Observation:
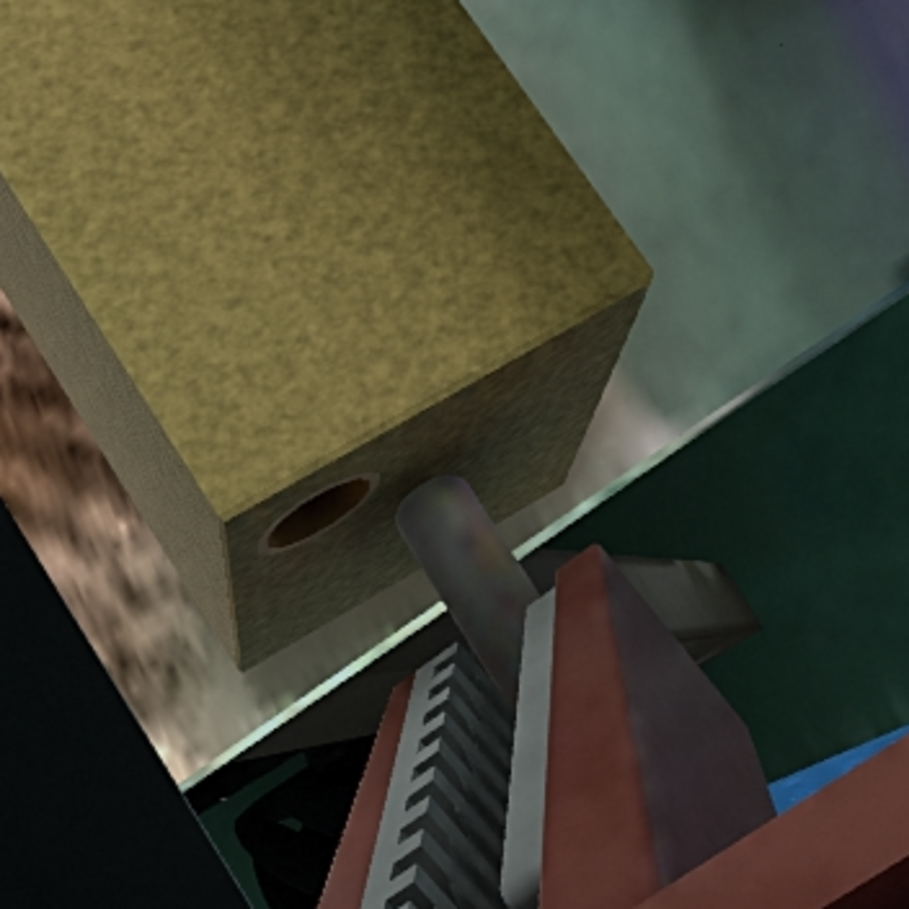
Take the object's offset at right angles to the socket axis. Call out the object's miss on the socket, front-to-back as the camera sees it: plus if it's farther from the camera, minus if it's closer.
+7.1 mm

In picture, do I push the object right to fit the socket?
No

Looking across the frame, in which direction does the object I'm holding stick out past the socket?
To the right.
